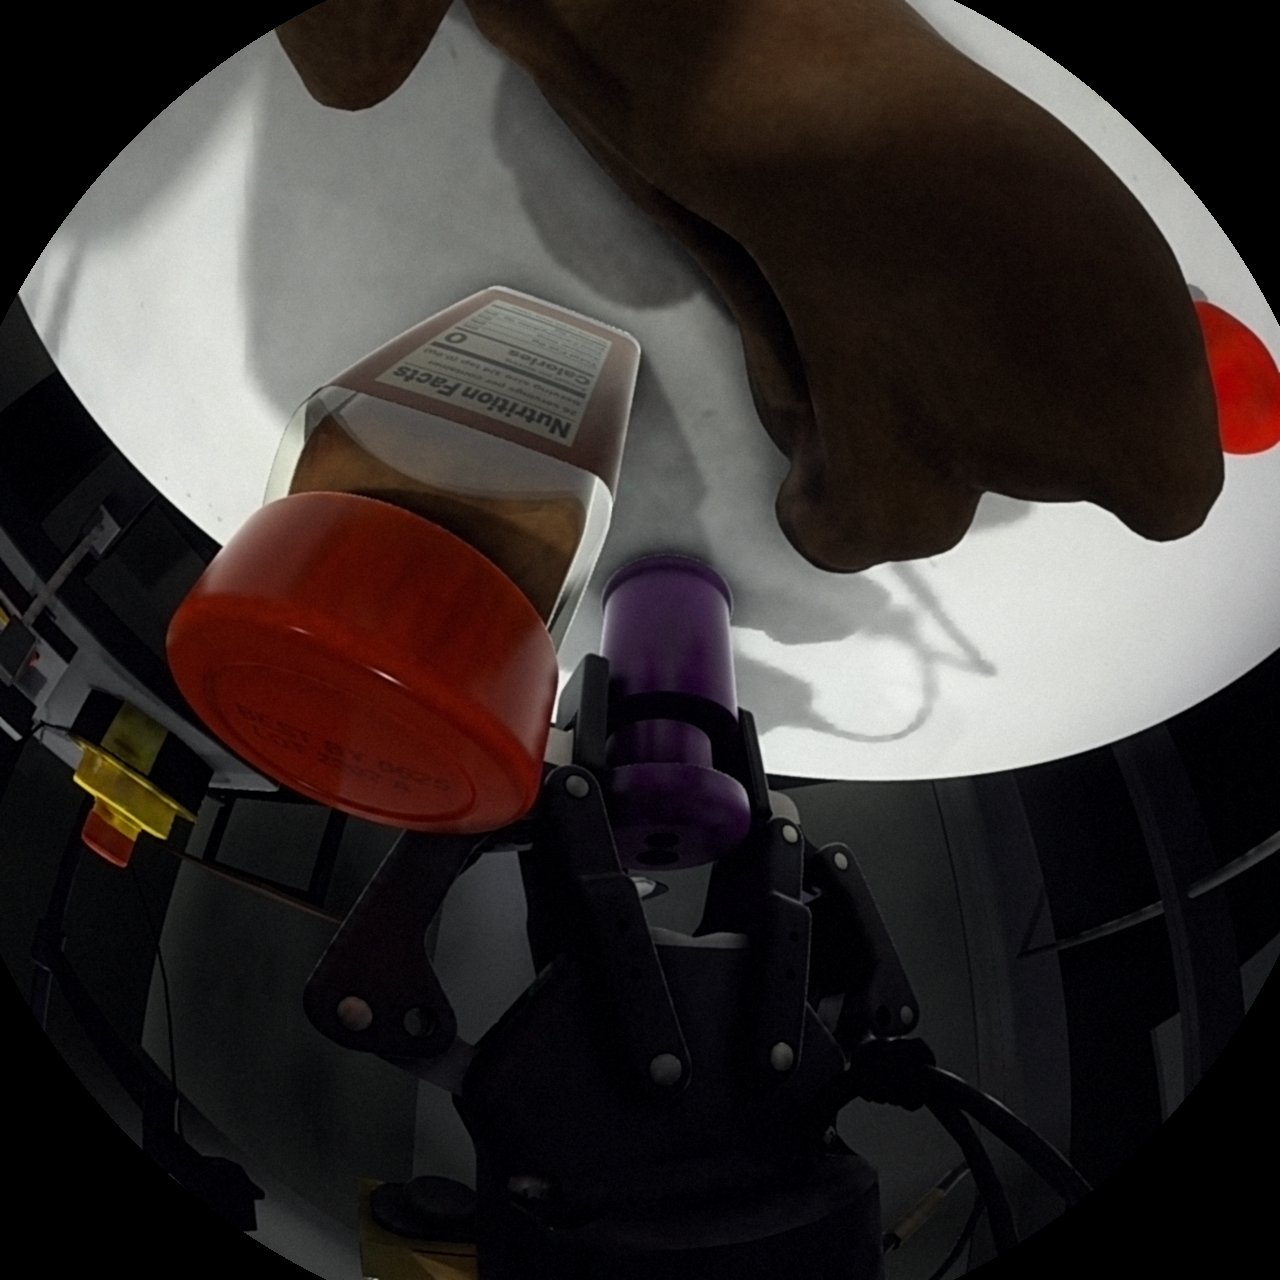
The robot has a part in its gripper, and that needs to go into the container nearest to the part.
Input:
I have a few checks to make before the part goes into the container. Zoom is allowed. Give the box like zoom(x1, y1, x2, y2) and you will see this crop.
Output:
zoom(530, 650, 800, 920)
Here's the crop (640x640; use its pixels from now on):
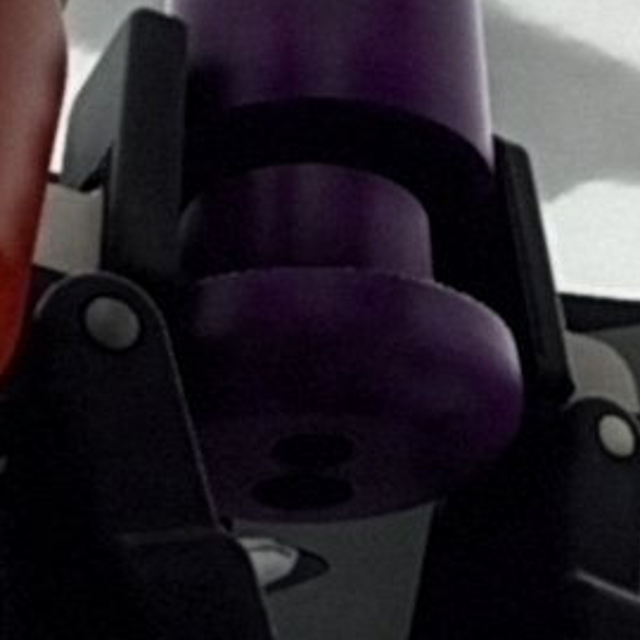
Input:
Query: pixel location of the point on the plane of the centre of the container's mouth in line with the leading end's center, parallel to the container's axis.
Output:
[305, 188]
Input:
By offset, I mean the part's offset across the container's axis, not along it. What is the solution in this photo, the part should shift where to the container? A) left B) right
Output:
B
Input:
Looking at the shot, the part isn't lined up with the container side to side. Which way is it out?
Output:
Left
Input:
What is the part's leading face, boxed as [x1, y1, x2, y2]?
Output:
[179, 163, 427, 294]
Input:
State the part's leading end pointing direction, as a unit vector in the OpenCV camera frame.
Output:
[0.01, -0.71, 0.70]
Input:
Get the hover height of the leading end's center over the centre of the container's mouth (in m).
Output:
0.0063
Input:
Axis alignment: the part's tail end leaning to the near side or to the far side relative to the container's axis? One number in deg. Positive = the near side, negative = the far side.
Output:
3
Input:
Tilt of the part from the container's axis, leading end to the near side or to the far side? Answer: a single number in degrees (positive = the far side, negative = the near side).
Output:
3
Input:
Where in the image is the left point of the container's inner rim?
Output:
[157, 193]
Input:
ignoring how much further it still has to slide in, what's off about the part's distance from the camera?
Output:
it's too close
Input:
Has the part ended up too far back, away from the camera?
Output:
No
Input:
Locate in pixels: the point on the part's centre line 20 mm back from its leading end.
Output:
[305, 389]
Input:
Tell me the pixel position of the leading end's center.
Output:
[303, 234]
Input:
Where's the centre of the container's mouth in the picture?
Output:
[319, 198]
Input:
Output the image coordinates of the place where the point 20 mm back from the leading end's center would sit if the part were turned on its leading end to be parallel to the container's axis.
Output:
[298, 393]
